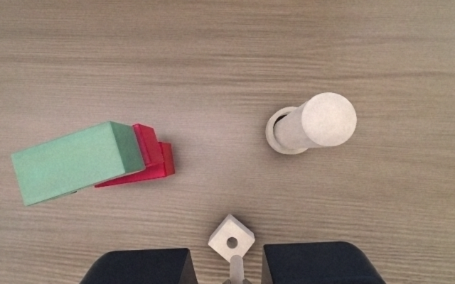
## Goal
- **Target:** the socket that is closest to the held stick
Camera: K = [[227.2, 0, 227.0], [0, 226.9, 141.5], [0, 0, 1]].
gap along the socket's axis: 33 mm
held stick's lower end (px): [236, 260]
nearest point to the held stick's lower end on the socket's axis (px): [231, 261]
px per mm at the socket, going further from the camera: 1.2
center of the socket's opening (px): [232, 243]
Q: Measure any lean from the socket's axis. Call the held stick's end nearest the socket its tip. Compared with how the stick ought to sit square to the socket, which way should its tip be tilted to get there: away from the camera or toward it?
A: Away from the camera
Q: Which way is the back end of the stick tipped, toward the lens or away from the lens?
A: Away from the lens
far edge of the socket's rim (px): [232, 248]
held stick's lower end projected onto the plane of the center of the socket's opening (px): [236, 242]
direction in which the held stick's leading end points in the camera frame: [0.02, -0.11, 0.99]
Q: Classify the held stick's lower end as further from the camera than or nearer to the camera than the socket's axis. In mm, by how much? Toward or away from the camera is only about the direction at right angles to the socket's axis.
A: 1 mm nearer
